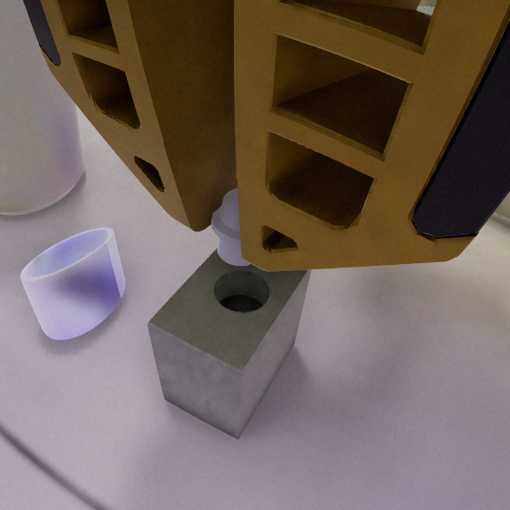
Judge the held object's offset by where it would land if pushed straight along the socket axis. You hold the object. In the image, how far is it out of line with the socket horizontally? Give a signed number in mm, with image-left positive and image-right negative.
+1 mm
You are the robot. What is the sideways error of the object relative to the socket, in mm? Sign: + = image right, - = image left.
-1 mm
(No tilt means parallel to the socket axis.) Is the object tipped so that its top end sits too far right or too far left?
right
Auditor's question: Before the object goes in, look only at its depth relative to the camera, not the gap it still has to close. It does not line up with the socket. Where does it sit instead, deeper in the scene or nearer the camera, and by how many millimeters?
Nearer the camera, 3 mm
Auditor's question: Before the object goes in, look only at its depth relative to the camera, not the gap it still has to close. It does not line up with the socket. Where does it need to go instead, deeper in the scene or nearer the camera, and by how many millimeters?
Deeper in the scene, 3 mm
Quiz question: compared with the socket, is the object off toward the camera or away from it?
Toward it
